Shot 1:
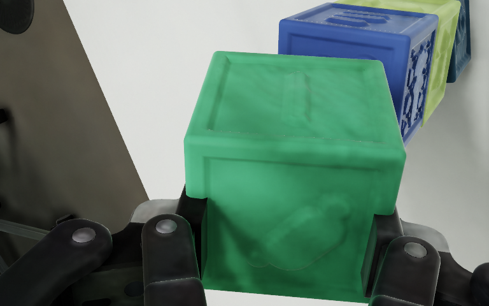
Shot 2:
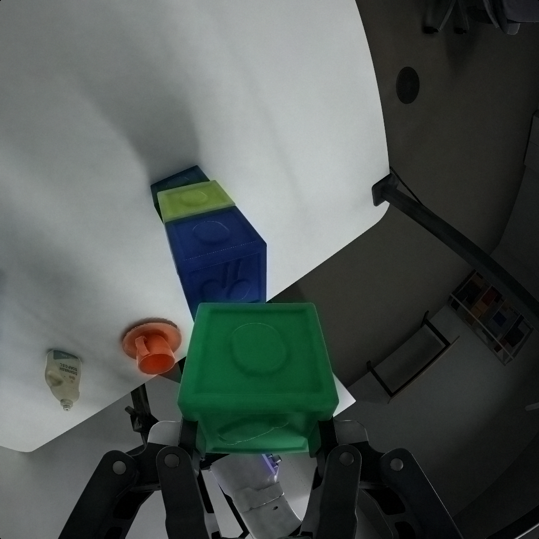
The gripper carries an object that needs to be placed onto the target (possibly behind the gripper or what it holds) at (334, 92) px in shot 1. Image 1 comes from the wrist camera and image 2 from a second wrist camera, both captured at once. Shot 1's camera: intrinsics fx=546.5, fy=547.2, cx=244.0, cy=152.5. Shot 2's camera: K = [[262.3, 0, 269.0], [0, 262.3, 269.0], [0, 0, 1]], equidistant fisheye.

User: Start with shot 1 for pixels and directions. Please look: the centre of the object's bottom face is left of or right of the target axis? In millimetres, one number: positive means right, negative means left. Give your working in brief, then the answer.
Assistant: Leading end at [291, 125], target at [334, 92]
Gap along the axis ≈ 41.2 mm
Pushed straight on, it lands at [334, 92]
Its miss has a component of 0.5 px right
Scale that way ≈ 2.36 px/mm
Offset = 0.5 / 2.36 = 0.2 mm
Final answer: +0.2
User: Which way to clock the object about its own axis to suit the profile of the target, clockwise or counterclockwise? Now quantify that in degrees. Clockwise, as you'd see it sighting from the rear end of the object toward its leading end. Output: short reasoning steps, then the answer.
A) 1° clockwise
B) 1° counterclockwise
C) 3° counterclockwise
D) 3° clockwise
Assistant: Across its leading end, its midline runs from [214, 120] to [370, 130]
Matched to the target, that would run from [214, 123] to [370, 127]
So it's rolled about 3° clockwise
Final answer: C
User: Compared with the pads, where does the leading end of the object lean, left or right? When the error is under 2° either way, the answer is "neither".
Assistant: neither
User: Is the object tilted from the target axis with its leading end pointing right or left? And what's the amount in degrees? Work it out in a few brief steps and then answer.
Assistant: Leading end at [291, 125]
50 mm back along its center line: [287, 221]
If it were straight, that would be at [214, 184]
The difference has a component of 67.0 px right
At about 3.34 px/mm, that's 67.0 / 3.34 = 20.1 mm
Its rear end leans asin(20.1 / 50) = 24° that way, so its leading end points left
Final answer: Left, 24°
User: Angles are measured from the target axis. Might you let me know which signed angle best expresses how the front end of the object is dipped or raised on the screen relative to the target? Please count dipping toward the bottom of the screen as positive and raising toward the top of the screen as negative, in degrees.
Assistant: -9°
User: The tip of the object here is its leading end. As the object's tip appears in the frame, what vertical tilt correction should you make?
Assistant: Tip tilted down
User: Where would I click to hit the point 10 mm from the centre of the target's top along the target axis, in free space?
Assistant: [324, 99]
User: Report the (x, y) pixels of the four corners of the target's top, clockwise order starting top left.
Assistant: [277, 19], [410, 36], [390, 166], [272, 138]
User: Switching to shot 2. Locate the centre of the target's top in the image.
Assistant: [229, 289]
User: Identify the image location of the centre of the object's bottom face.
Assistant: [256, 340]
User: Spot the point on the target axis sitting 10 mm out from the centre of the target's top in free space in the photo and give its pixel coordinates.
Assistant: [234, 300]
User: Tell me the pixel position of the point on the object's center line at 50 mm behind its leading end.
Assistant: [257, 429]
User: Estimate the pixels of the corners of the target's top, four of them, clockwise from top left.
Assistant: [178, 269], [268, 243], [267, 303], [195, 327]
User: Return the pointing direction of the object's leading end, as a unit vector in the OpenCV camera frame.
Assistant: [-0.04, -0.54, 0.84]
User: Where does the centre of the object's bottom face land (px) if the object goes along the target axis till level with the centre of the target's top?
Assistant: [228, 289]
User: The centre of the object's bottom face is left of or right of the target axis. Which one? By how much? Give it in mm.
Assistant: Left, 0.2 mm
